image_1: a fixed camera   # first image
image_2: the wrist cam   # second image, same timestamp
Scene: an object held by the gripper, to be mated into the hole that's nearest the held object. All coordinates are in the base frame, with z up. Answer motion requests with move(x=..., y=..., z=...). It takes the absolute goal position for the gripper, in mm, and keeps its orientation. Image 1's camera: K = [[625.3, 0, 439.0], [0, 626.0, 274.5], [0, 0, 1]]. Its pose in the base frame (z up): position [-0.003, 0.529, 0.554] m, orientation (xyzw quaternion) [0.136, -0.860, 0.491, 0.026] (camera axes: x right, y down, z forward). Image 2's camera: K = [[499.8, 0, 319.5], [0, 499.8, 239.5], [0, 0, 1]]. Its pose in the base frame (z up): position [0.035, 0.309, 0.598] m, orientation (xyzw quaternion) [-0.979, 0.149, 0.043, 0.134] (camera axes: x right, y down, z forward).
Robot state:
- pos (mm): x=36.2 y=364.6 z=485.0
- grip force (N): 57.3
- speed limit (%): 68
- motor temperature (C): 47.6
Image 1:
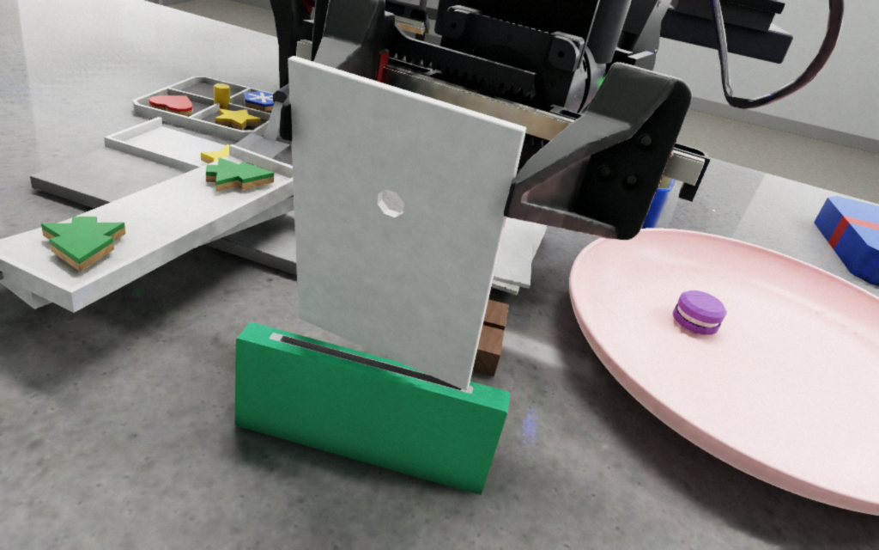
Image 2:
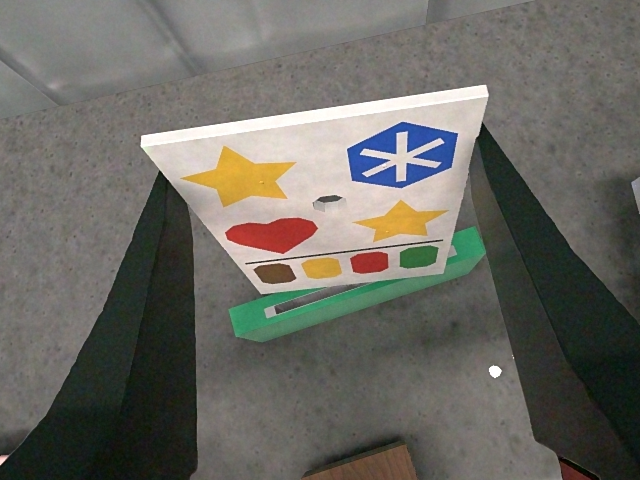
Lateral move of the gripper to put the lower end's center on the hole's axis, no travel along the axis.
move(x=39.5, y=364.3, z=485.0)
